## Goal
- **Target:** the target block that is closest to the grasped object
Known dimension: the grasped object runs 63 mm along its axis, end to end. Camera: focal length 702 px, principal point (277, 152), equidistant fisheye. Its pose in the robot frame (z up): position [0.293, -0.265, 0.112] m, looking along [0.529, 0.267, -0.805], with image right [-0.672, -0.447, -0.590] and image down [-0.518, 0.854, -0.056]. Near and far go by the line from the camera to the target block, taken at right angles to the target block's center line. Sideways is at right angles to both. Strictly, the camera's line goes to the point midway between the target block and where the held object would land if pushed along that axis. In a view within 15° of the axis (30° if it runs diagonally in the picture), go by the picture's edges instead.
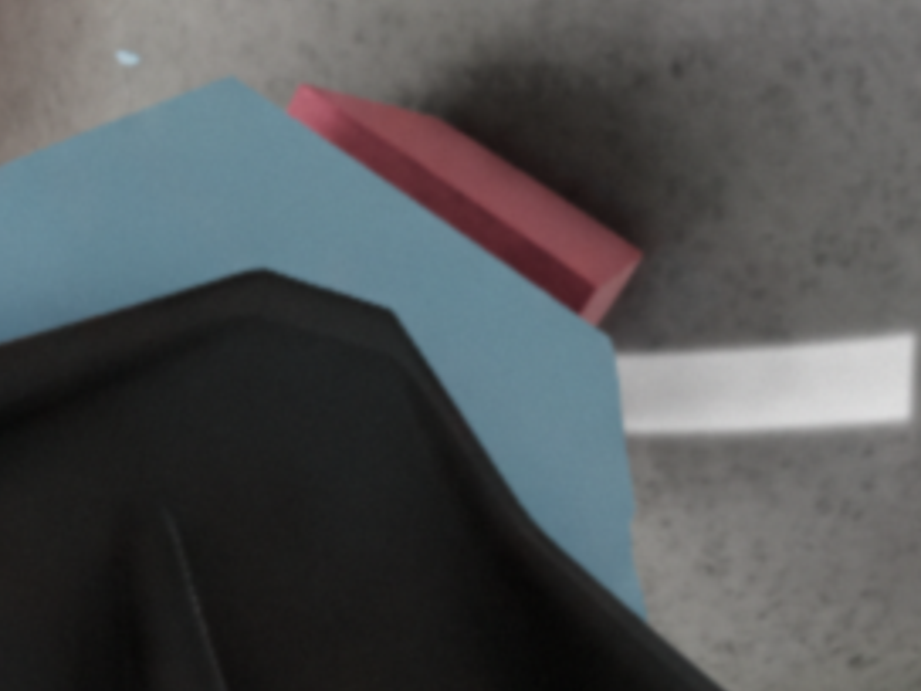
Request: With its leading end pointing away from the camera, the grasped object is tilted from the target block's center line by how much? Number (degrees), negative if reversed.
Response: 8
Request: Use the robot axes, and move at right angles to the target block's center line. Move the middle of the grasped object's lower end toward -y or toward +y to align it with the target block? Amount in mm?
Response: 0 mm
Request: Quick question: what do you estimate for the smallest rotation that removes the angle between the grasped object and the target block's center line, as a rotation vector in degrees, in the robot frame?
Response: [6, 22, 0]
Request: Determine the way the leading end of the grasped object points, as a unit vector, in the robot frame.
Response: [0.37, -0.10, -0.92]
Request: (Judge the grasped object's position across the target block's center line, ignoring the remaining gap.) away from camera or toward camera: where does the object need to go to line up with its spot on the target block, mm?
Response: away from camera, 3 mm
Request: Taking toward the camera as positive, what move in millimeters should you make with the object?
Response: -3 mm
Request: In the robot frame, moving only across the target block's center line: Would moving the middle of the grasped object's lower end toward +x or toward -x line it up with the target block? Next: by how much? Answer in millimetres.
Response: 6 mm +x
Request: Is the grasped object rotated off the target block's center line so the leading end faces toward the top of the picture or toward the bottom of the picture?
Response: Up
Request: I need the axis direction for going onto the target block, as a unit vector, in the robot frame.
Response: [0.00, 0.00, -1.00]
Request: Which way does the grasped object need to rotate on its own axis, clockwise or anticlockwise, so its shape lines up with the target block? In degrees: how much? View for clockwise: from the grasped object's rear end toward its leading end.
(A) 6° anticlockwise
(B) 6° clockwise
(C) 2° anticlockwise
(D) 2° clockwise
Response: A
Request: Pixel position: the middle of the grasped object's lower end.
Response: (300, 371)
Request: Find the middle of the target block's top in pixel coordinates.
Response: (341, 326)
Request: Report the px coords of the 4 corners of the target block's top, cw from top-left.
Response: (298, 77), (600, 287), (380, 564), (161, 343)
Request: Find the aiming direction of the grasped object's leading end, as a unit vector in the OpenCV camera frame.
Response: [0.34, -0.23, 0.91]
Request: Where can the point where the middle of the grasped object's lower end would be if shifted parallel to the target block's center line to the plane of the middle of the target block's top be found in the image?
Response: (365, 348)
